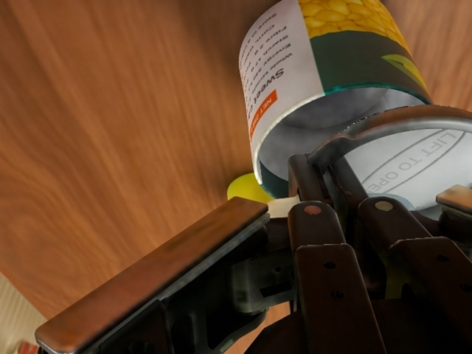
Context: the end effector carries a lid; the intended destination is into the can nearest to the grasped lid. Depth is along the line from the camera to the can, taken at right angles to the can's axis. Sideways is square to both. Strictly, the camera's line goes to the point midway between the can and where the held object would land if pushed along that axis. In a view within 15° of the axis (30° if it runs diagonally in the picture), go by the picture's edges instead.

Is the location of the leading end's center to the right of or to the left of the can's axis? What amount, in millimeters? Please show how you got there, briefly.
Leading end at (403, 164), can at (348, 156)
Gap along the axis ≈ 5.3 mm
Pushed straight in, it lands at (399, 152)
Its miss has a component of 49.6 px right
Scale that way ≈ 3.01 px/mm
Offset = 49.6 / 3.01 = 16.5 mm
Answer: 16.5 mm right
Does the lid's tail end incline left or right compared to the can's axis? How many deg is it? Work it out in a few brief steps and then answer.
Leading end at (403, 164)
10 mm back along its center line: (408, 188)
If it were straight, that would be at (412, 187)
The difference has a component of 3.8 px left
At about 3.21 px/mm, that's 3.8 / 3.21 = 1.2 mm
Its tail end leans asin(1.2 / 10) = 7° that way, so its leading end points right
Answer: 7° left
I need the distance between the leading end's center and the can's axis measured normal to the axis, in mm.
17.8
